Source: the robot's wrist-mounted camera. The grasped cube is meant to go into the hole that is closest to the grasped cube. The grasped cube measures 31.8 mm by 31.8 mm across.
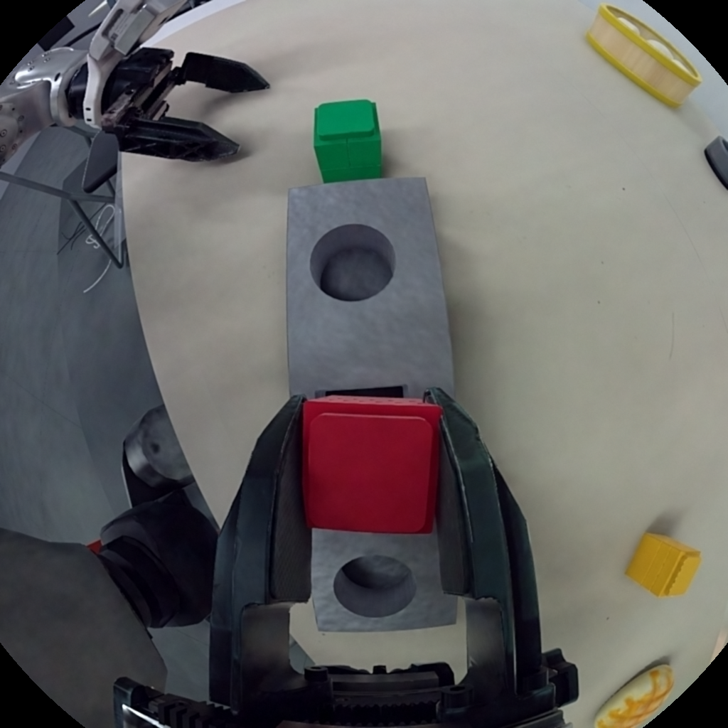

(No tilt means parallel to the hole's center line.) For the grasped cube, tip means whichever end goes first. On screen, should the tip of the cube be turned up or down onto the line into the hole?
down
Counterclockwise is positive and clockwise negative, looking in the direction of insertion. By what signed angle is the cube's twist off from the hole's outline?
-6.2°
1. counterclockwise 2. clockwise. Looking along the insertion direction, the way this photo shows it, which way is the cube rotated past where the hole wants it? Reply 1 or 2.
2
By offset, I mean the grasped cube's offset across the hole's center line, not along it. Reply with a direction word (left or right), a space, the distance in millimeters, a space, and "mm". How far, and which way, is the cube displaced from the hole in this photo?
right 3.7 mm
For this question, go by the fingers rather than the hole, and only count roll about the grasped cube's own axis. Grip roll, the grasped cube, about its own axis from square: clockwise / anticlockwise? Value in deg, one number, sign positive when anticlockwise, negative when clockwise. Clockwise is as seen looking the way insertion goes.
-5.4
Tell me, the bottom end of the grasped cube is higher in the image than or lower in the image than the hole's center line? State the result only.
Lower
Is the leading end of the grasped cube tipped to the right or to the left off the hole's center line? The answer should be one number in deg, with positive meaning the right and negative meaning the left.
0.6
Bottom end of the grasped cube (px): (374, 442)
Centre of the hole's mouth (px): (363, 434)
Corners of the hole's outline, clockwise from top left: (314, 390), (407, 383), (413, 476), (321, 481)
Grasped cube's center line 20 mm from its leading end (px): (372, 455)
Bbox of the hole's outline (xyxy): [314, 383, 413, 481]
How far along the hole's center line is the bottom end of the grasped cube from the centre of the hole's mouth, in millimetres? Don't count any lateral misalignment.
Can't tell exactly from nearly end-on: roughly 0 to 6 mm. A side view would help.
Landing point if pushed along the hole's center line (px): (374, 441)
